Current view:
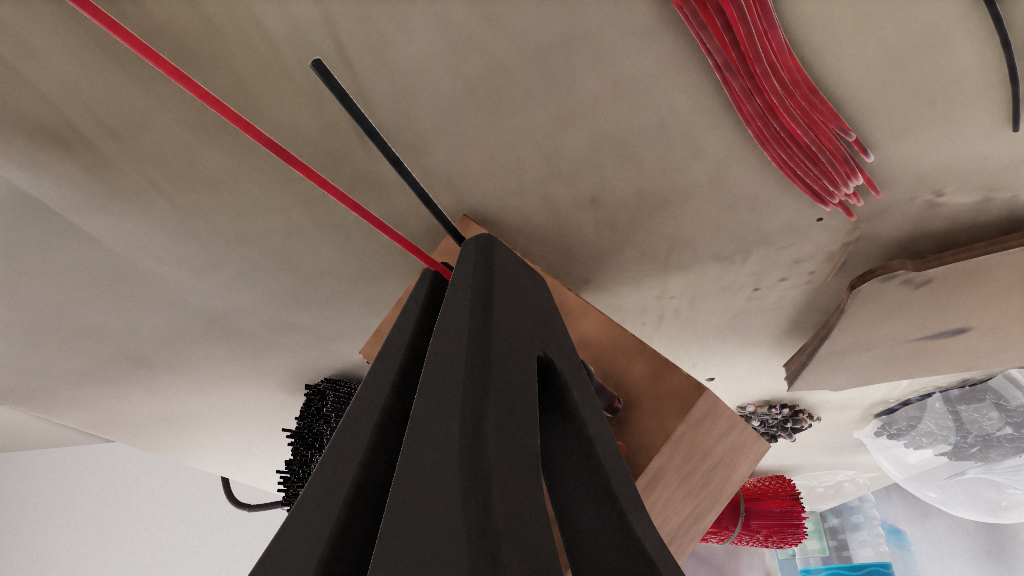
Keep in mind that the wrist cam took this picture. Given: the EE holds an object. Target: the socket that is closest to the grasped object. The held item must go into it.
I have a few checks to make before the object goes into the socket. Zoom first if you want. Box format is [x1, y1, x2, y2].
[470, 270, 720, 520]
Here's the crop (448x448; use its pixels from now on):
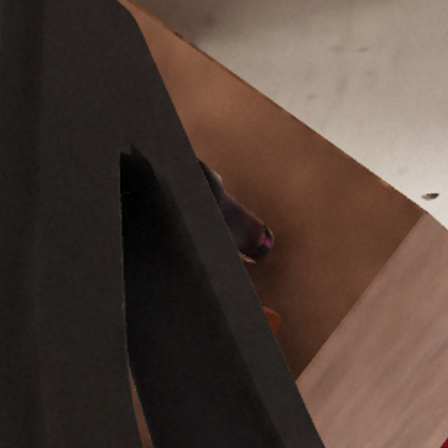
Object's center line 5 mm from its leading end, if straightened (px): (238, 234)

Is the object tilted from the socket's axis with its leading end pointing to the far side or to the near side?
Near side

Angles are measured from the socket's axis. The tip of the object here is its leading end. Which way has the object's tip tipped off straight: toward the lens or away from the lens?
Toward the lens, by 10°.
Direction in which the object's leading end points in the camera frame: [0.57, 0.50, 0.65]
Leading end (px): (259, 246)
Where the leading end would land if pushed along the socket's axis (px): (265, 249)

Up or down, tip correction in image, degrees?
Up 6°

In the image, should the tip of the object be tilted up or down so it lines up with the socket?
up
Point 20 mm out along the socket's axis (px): (148, 294)
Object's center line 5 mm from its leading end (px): (233, 225)
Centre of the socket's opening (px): (245, 333)
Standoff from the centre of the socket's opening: 1.5 mm
